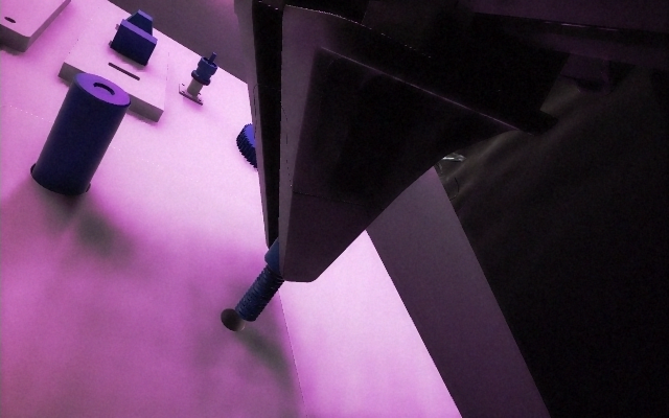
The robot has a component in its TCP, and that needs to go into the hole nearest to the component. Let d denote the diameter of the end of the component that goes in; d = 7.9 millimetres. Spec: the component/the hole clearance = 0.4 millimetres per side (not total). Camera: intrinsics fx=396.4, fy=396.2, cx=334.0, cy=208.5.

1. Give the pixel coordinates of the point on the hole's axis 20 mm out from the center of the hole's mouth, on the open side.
(265, 281)

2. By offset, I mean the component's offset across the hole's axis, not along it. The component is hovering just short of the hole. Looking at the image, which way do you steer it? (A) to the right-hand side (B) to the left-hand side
B

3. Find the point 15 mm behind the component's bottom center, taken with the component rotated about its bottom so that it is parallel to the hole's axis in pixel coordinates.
(270, 284)

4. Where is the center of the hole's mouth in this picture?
(233, 319)

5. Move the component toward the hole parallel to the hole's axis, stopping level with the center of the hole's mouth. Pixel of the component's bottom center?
(237, 323)

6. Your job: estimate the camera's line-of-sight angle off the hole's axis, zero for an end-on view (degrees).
47.8°

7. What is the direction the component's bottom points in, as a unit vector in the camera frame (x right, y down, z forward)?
[-0.59, 0.79, 0.15]

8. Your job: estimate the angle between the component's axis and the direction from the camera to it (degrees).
62.1°

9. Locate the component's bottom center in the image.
(245, 313)

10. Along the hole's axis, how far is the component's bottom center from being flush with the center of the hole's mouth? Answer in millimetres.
5.1 mm

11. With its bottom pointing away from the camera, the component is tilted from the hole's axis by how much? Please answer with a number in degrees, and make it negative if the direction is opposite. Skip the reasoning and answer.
-12.6

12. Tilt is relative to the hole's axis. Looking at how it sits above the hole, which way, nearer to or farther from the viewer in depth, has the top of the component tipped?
Away from the viewer
